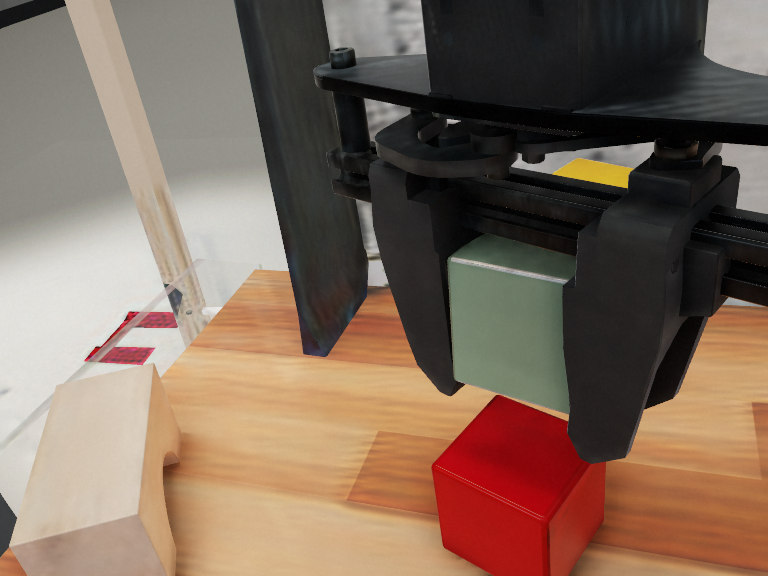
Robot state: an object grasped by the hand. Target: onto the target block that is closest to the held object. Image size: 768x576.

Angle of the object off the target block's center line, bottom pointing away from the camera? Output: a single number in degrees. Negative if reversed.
-5
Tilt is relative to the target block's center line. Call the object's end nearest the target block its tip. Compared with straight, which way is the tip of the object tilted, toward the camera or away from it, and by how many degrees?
Toward the camera, 5°
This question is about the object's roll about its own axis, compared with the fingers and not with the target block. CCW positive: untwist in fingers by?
-9°
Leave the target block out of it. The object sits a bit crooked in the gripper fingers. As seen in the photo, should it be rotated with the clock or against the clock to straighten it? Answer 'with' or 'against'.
with
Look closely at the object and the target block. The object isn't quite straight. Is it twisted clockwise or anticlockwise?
anticlockwise
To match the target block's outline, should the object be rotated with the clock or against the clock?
with
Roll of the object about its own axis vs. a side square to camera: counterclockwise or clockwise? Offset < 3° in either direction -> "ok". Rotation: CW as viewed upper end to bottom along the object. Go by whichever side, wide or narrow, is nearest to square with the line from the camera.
clockwise
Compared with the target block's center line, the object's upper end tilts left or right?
right
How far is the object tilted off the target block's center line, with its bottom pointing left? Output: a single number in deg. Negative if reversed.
2
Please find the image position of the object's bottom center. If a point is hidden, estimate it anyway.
(547,364)
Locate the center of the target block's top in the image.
(518,449)
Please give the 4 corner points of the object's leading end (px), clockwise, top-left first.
(513,318), (639,347), (590,422), (452,381)
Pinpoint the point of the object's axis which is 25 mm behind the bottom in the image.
(549,256)
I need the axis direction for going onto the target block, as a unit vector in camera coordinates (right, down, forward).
[0.14, 0.84, 0.52]
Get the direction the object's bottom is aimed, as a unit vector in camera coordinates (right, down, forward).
[0.09, 0.89, 0.45]
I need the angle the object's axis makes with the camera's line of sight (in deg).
57°
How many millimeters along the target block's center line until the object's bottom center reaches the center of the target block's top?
24.4 mm
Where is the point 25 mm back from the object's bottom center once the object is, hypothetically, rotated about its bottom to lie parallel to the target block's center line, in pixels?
(544,261)
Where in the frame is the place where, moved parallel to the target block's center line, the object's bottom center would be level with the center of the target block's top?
(549,448)
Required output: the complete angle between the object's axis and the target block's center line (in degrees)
6°
